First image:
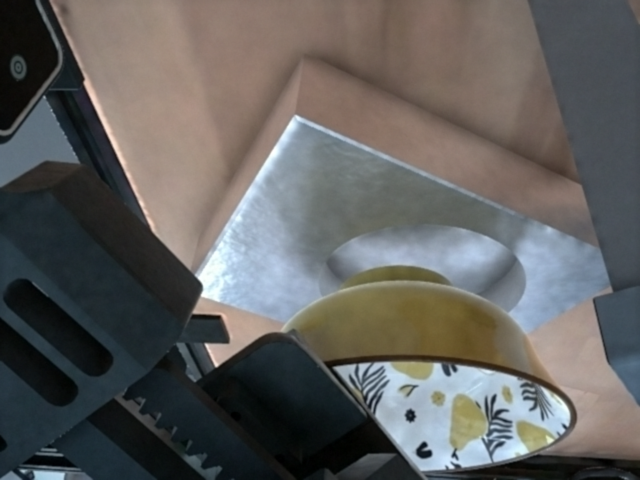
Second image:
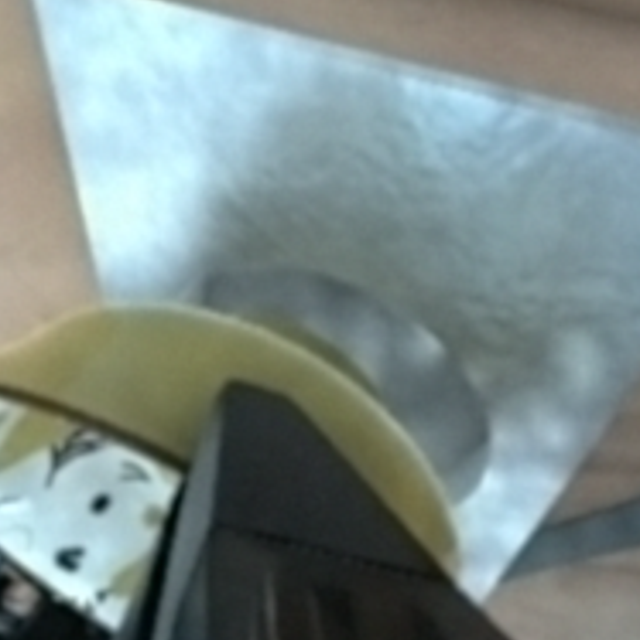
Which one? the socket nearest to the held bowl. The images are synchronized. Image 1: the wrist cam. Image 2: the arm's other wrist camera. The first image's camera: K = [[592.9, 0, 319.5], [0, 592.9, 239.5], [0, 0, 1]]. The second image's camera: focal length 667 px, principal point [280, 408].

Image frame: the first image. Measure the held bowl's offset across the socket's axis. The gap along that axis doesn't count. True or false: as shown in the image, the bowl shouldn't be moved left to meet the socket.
True
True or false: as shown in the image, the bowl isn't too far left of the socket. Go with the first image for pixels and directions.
False
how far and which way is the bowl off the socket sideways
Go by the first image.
9.9 mm left
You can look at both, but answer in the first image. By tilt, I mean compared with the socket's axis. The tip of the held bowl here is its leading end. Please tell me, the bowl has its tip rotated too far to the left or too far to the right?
Too far to the left.
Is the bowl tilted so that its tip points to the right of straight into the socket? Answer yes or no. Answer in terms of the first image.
no
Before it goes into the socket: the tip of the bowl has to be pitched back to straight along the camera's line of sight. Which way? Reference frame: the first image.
Away from the lens
